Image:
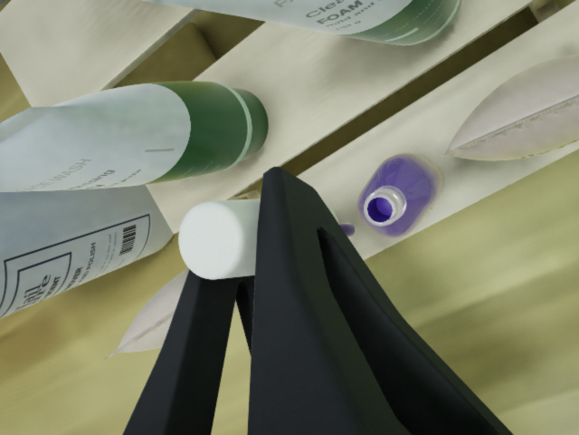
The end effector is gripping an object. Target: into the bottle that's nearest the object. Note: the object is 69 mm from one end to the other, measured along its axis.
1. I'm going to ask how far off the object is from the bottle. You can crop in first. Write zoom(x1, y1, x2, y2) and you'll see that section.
zoom(330, 150, 430, 250)
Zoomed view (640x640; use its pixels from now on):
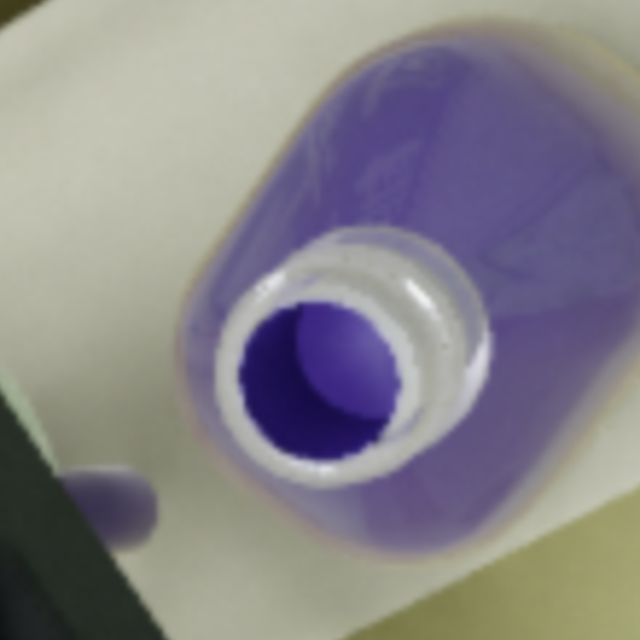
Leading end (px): (128, 510)
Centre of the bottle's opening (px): (318, 381)
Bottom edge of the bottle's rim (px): (315, 461)
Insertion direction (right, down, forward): [0.39, -0.20, 0.90]
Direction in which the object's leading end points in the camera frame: [0.46, -0.01, 0.89]
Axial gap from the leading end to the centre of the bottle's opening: 46.5 mm
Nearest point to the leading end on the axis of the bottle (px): (53, 577)
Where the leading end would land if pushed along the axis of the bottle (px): (380, 325)
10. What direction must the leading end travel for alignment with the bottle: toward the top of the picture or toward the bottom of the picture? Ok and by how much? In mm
3.4 mm down
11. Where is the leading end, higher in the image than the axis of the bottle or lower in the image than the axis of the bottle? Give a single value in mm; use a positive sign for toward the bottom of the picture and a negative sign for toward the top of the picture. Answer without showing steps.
-3.4
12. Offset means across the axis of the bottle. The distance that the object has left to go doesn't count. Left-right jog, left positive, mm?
3.4 mm
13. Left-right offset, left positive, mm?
-3.4 mm
